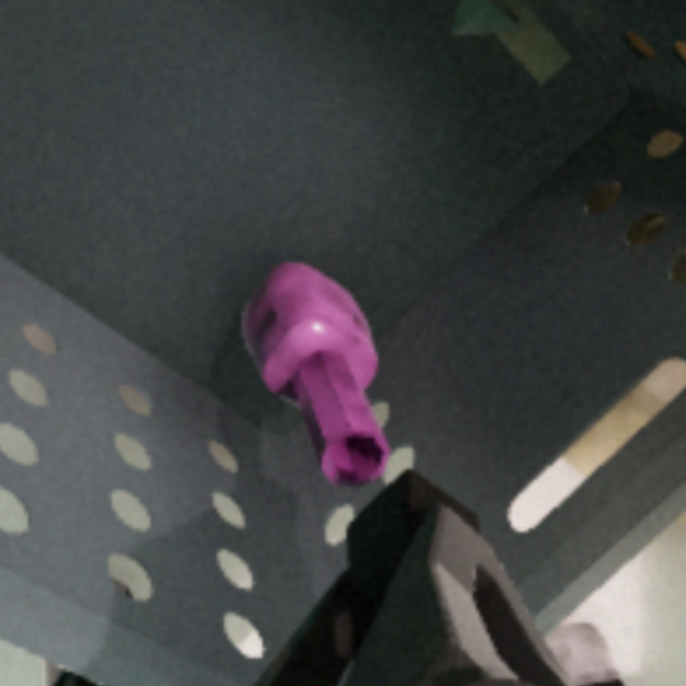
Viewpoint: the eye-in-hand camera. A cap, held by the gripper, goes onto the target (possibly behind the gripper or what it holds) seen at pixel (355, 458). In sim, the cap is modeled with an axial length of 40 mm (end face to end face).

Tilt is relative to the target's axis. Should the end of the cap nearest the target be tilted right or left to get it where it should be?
left
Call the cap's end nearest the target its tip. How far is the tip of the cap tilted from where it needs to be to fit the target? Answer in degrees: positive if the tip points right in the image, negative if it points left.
+13°
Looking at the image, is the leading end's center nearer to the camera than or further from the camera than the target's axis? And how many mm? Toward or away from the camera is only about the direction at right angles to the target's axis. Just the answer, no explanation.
Further, 5.7 mm
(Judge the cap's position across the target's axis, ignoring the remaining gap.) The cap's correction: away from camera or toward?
Toward the camera.
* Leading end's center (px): [412, 523]
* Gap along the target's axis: 20.2 mm
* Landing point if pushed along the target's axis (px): [388, 468]
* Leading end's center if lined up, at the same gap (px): [378, 514]
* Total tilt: 14 degrees
